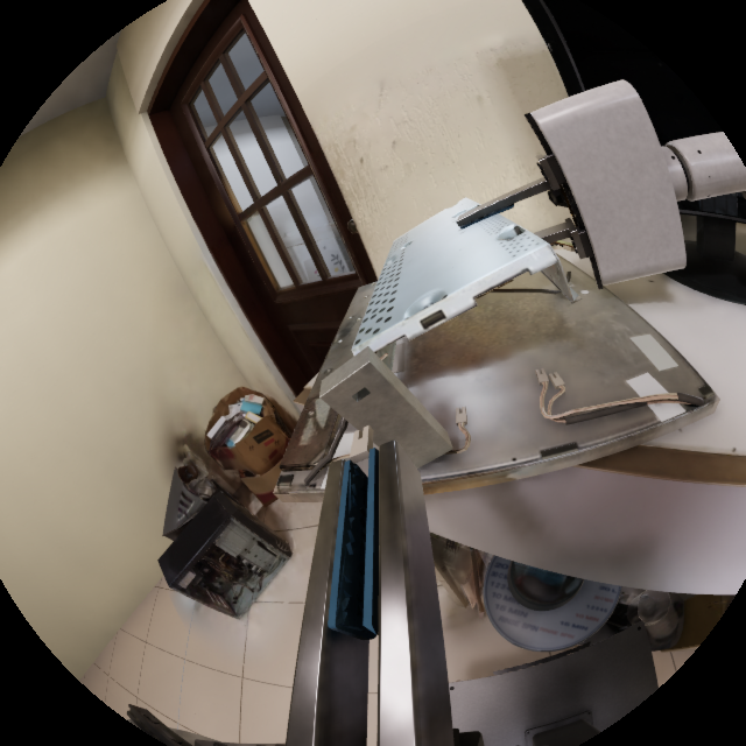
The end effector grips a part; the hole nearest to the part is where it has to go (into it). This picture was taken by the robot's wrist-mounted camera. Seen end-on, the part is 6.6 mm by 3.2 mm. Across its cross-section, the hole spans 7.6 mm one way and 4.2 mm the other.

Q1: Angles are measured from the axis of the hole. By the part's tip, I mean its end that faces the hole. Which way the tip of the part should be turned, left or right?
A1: It should be turned to the left.
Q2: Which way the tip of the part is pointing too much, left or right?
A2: It points too much to the right.
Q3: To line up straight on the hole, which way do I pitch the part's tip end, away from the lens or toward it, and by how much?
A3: Toward the lens, 7°
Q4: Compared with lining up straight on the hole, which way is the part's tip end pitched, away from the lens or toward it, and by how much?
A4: Away from the lens, 7°
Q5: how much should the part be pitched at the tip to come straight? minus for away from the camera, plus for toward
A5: +7°
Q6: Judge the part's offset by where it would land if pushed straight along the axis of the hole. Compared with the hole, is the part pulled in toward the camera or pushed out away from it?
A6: Pulled in
